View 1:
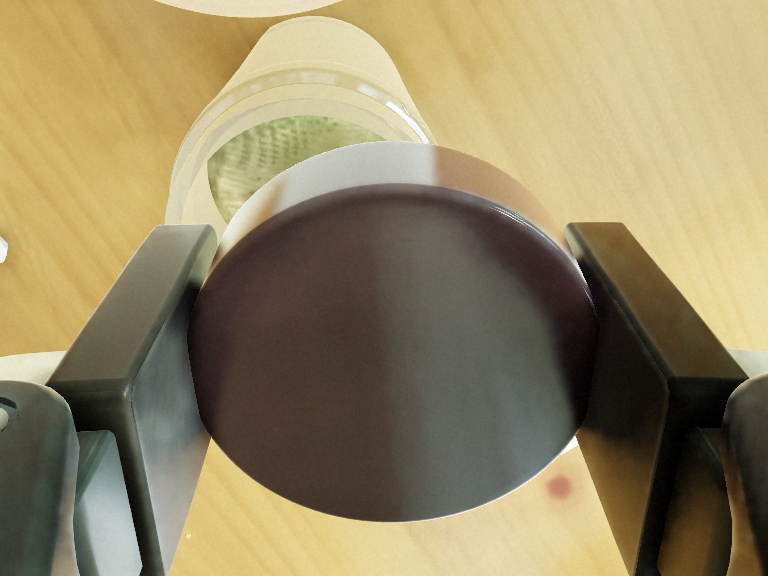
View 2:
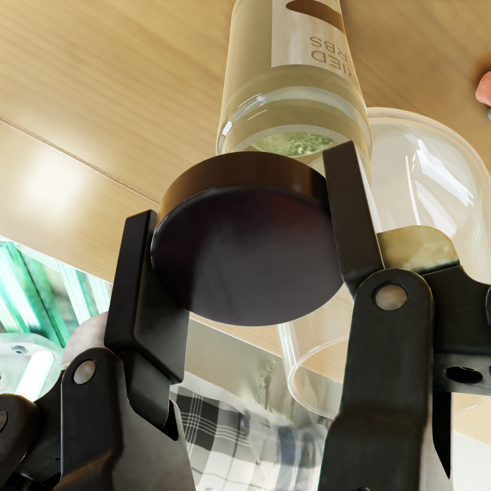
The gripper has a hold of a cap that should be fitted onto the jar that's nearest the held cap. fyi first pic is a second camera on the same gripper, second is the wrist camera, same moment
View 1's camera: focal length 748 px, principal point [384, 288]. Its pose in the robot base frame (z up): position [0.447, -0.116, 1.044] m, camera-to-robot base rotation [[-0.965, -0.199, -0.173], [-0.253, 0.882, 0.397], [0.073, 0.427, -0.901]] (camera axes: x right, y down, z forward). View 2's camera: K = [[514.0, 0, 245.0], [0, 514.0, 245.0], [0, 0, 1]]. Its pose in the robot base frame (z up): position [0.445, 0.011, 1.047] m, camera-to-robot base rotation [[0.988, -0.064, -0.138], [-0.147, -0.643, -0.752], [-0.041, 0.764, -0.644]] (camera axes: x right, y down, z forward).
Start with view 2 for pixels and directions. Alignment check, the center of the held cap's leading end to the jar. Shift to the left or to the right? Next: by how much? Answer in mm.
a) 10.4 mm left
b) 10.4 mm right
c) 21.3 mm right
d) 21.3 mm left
b

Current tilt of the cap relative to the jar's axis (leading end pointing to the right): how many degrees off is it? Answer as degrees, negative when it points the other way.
-1

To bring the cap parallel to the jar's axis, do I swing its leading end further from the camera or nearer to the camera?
nearer

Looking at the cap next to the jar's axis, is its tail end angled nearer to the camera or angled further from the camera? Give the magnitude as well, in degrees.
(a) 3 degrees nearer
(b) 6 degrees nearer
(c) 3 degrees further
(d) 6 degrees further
b
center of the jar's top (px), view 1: [311, 243]
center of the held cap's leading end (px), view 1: [392, 317]
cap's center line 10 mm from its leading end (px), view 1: [394, 368]
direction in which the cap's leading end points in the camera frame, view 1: [-0.01, -0.51, 0.86]
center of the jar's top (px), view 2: [294, 187]
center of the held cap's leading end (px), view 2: [251, 229]
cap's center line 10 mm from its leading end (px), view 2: [250, 259]
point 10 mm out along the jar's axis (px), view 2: [295, 215]
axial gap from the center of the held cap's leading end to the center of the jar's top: 14.8 mm
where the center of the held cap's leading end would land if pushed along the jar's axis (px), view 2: [253, 186]
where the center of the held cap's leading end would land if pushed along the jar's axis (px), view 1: [383, 267]

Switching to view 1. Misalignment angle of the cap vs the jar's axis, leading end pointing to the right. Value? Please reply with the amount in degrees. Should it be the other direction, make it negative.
4
